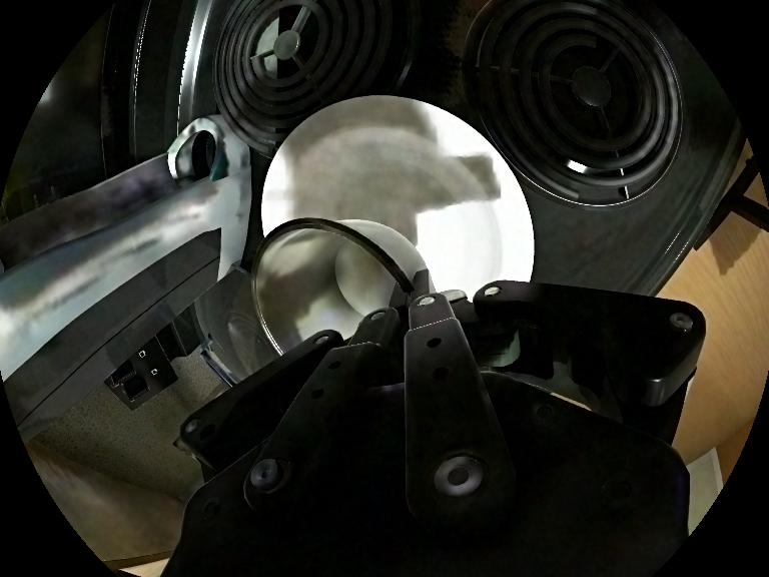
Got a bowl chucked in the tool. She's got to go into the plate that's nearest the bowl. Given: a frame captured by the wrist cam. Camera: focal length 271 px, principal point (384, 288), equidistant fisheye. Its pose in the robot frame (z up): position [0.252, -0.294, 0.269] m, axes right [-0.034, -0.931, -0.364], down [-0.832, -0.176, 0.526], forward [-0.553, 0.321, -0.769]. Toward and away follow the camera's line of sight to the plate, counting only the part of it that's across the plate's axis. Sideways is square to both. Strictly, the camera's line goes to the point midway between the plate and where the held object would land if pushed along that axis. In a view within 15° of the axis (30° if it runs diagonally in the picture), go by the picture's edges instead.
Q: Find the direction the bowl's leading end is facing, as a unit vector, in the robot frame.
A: [-0.12, -0.04, -0.99]
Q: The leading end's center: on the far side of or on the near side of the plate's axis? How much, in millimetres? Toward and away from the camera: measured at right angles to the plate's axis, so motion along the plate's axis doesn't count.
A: 14.1 mm to the near side
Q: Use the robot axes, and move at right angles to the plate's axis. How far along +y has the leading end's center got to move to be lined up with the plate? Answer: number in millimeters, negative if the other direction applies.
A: +20.1
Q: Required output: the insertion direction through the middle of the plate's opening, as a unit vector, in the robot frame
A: [0.00, 0.00, -1.00]
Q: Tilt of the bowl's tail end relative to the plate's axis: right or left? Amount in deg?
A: 6 degrees left
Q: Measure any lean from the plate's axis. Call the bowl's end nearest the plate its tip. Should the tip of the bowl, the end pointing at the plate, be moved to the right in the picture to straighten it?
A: No
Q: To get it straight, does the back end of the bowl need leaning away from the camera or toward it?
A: Away from the camera
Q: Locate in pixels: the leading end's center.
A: (377, 279)
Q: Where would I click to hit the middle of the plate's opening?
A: (371, 254)
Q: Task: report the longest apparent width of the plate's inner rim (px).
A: 248
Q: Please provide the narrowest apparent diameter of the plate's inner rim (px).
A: 210
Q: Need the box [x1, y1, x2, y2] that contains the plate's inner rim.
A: [272, 121, 505, 349]
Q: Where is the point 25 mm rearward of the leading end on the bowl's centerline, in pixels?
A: (358, 296)
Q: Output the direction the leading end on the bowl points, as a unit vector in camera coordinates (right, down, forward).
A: [0.41, -0.41, 0.82]
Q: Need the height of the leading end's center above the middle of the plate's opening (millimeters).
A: 36.0
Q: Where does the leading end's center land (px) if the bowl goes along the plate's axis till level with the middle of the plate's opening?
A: (395, 255)
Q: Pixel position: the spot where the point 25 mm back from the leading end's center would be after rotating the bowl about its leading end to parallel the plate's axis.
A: (360, 301)
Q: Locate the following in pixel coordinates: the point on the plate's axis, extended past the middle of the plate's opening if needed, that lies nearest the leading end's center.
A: (349, 277)
